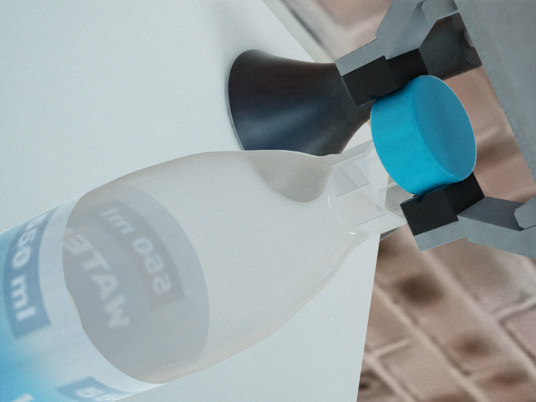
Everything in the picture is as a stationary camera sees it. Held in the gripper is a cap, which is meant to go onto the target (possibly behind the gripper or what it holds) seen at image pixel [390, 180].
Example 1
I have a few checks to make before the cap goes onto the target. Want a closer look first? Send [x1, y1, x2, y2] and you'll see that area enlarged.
[280, 30, 520, 270]
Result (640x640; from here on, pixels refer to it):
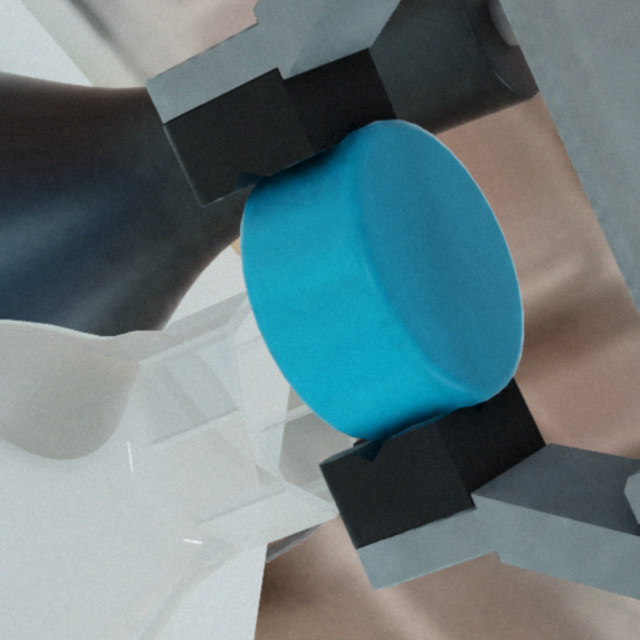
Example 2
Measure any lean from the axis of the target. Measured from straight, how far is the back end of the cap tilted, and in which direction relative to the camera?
5°, toward the camera
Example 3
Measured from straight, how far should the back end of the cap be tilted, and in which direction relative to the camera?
5°, away from the camera
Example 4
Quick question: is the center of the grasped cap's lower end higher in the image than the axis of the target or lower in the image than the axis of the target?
Higher
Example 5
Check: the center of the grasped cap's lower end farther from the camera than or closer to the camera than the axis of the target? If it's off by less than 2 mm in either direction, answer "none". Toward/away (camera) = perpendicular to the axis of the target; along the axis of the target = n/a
Farther
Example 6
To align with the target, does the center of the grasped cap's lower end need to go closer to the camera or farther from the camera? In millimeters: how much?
Closer, 5 mm
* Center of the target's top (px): [295, 400]
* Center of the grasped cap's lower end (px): [326, 305]
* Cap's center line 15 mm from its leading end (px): [443, 255]
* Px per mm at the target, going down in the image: 9.5
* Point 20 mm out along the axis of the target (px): [459, 334]
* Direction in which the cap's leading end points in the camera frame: [-0.73, 0.31, 0.60]
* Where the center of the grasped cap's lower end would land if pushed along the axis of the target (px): [287, 321]
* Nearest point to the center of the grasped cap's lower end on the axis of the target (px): [335, 384]
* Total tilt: 5°
